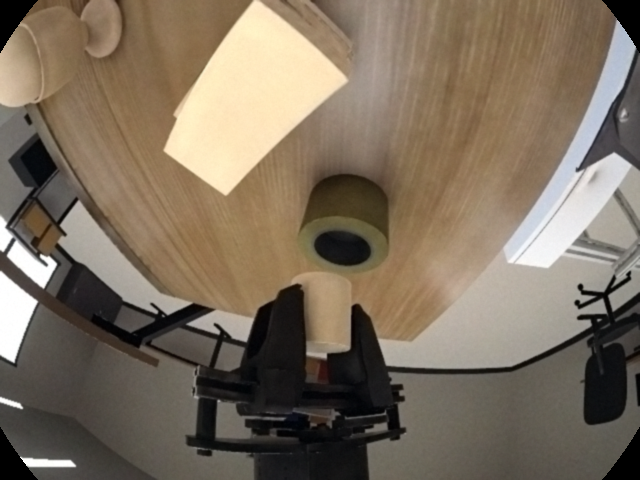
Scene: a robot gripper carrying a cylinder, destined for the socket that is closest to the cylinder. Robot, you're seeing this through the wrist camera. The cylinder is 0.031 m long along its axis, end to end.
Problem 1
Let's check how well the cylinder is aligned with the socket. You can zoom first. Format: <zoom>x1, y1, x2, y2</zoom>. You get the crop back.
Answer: <zoom>220, 150, 440, 370</zoom>
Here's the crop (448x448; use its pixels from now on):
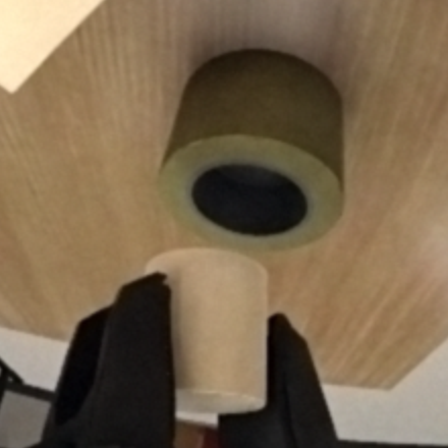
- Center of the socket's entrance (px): [249, 202]
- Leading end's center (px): [207, 273]
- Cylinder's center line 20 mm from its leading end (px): [202, 355]
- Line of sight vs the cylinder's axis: 66°
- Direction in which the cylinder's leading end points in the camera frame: [0.05, -0.83, 0.55]
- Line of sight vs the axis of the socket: 54°

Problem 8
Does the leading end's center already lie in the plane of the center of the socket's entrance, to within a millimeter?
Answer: No
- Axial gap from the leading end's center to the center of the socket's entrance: 27.5 mm
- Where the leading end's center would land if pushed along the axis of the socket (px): [224, 183]
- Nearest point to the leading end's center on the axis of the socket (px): [235, 291]

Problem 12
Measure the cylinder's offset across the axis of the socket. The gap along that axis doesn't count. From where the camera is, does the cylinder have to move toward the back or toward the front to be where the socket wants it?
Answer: back

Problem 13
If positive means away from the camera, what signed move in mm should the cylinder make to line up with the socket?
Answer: +7.0 mm

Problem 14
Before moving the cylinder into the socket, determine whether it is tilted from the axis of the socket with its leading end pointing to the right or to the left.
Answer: Left

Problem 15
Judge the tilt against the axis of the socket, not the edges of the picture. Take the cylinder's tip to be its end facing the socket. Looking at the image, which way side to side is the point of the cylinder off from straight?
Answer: Left

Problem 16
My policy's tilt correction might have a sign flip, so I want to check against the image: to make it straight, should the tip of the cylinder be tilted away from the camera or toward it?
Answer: The tip should be tilted away from the camera.

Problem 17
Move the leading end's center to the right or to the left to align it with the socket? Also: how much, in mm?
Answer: Right, 7.5 mm

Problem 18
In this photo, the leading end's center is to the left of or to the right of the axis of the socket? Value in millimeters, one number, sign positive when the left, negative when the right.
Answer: 7.5
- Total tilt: 8°
